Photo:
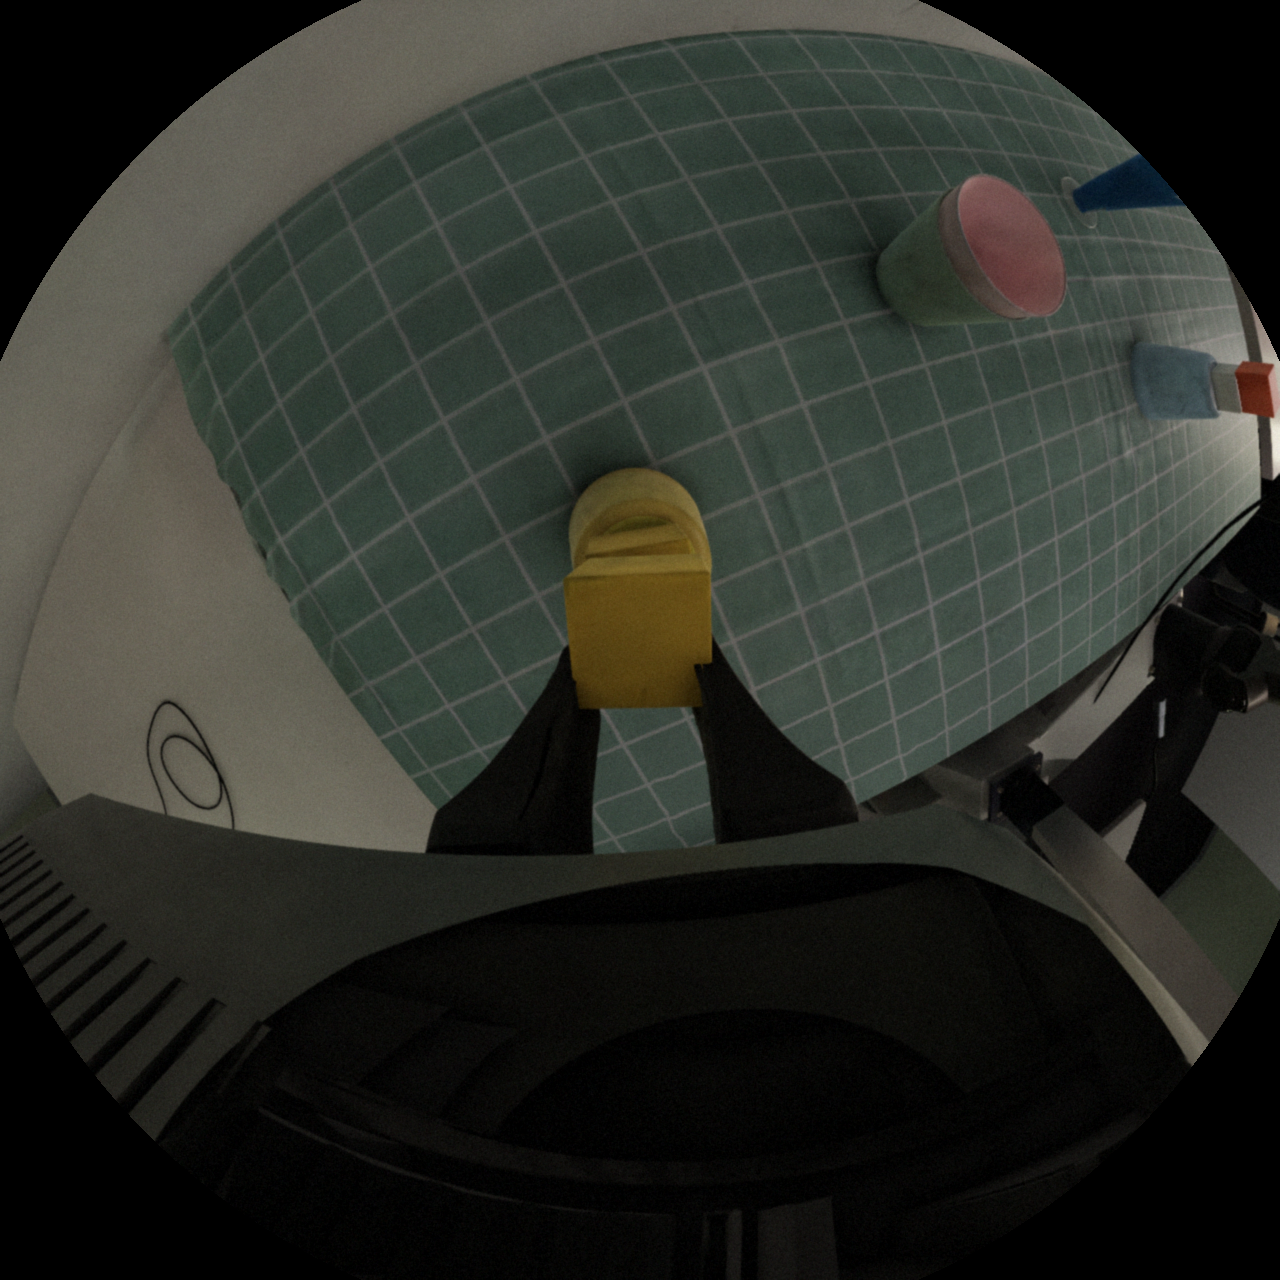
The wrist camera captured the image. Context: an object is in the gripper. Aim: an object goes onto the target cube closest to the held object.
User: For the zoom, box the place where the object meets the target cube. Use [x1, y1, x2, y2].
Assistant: [550, 500, 740, 690]
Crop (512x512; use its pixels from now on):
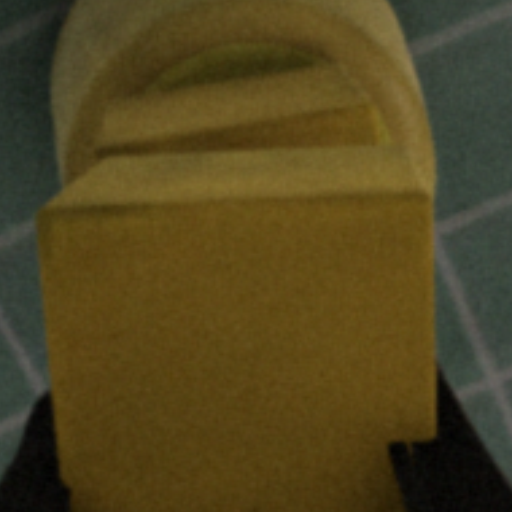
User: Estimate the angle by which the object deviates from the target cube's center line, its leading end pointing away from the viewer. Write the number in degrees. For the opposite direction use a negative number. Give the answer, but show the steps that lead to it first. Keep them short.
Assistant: Leading end at (261, 297)
30 mm back along its center line: (244, 374)
If it were straight, that would be at (279, 401)
The difference has a component of 31.3 px toward the viewer
At about 9.9 px/mm, that's 31.3 / 9.9 = 3.2 mm
Its back end leans asin(3.2 / 30) = 6° that way, so its leading end points away from the viewer
So: 6
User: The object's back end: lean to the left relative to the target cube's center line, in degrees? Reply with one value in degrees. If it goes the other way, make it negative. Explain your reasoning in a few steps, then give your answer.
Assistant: Leading end at (261, 297)
30 mm back along its center line: (244, 374)
If it were straight, that would be at (279, 401)
The difference has a component of 30.0 px to the left
At about 10.76 px/mm, that's 30.0 / 10.76 = 2.8 mm
Its back end leans asin(2.8 / 30) = 5° that way, so its leading end points to the right
So: 5
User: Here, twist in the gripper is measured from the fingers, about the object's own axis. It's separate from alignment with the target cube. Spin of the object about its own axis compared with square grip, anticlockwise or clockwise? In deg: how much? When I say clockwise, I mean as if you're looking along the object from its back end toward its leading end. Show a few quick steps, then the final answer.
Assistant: Across its leading end, its midline runs from (111, 302) to (412, 292)
Square in the fingers, that would run from (113, 315) to (411, 279)
So it's rolled about 5° clockwise
So: 5° clockwise
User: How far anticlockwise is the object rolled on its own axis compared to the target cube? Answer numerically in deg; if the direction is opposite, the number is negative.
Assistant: -6
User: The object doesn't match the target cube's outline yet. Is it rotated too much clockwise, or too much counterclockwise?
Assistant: It's rotated too much clockwise.
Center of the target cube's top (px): (256, 258)
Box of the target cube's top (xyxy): [90, 101, 410, 407]
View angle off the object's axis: 14°
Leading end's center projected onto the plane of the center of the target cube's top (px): (255, 262)
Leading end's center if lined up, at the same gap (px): (262, 292)
